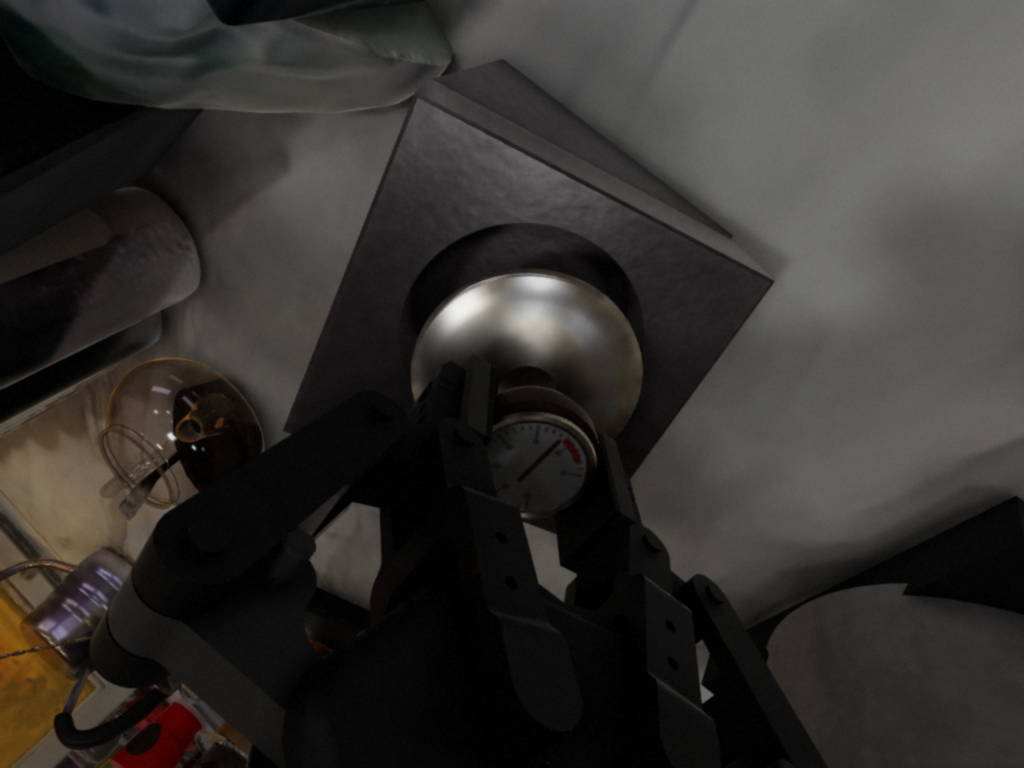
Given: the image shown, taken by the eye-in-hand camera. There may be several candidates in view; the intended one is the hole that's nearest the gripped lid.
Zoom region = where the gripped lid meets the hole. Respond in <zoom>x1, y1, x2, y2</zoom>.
<zoom>240, 130, 790, 680</zoom>
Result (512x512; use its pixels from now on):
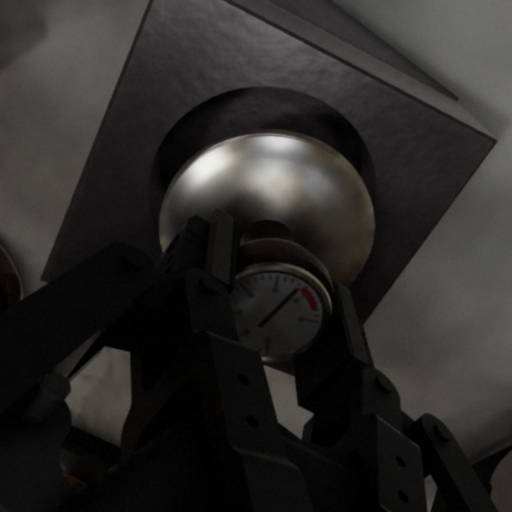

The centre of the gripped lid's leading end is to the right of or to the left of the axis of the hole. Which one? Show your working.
Leading end at (266, 230), hole at (262, 199)
Gap along the axis ≈ 2.8 mm
Pushed straight in, it lands at (266, 226)
Its miss has a component of 2.3 px to the right
Scale that way ≈ 2.95 px/mm
Offset = 2.3 / 2.95 = 0.8 mm
So: right

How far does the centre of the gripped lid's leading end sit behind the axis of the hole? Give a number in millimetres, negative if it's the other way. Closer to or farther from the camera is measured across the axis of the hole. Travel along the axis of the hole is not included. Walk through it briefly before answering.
Leading end at (266, 230), hole at (262, 199)
Gap along the axis ≈ 2.8 mm
Pushed straight in, it lands at (266, 226)
Its miss has a component of 27.7 px away from the viewer
Scale that way ≈ 2.62 px/mm
Offset = 27.7 / 2.62 = 10.6 mm
So: 10.6
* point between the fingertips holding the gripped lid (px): (265, 281)
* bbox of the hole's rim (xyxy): [148, 87, 376, 292]
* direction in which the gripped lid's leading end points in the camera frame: [0.00, -0.49, 0.87]
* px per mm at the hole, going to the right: 3.0
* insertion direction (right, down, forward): [-0.01, -0.49, 0.87]
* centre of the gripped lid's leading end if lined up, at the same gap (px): (262, 203)
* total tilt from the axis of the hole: 1°
